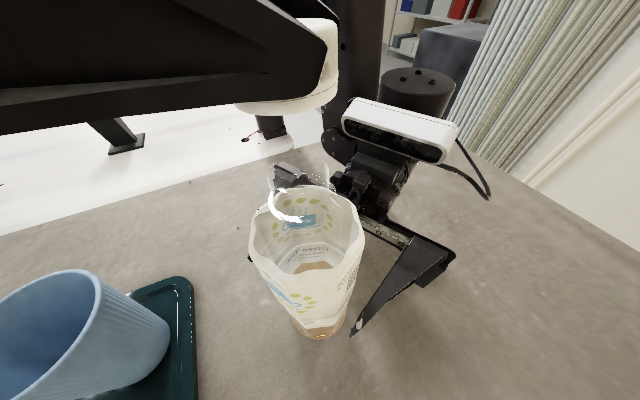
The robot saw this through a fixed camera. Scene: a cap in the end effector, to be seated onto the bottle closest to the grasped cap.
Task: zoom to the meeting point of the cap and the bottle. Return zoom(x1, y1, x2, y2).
zoom(220, 30, 400, 210)
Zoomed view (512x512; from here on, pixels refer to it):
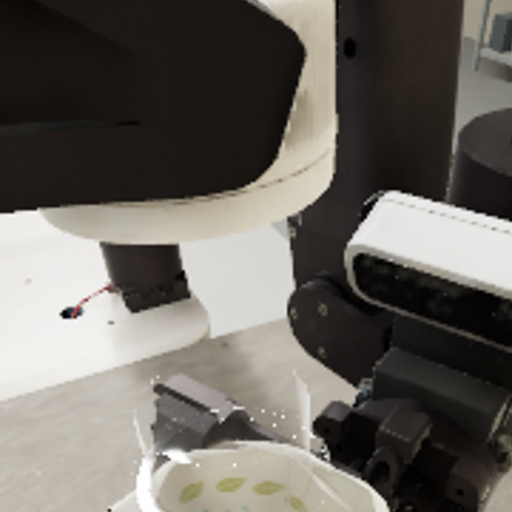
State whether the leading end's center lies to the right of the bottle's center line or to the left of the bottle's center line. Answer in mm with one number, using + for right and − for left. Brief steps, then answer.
Leading end at (187, 181), bottle at (222, 403)
Gap along the axis ≈ 29.3 mm
Pushed straight on, it lands at (218, 400)
Its miss has a component of 3.3 px left
Scale that way ≈ 7.17 px/mm
Offset = 3.3 / 7.17 = 0.5 mm
So: -0.5
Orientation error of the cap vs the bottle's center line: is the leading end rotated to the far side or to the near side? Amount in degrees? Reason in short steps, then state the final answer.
Leading end at (187, 181)
10 mm back along its center line: (166, 62)
If it were straight, that would be at (170, 63)
The difference has a component of 1.4 px to the far side
At about 2.97 px/mm, that's 1.4 / 2.97 = 0.5 mm
Its back end leans asin(0.5 / 10) = 3° that way, so its leading end points to the near side
So: 3° to the near side
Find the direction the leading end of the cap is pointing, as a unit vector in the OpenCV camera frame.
[0.06, 0.69, 0.72]
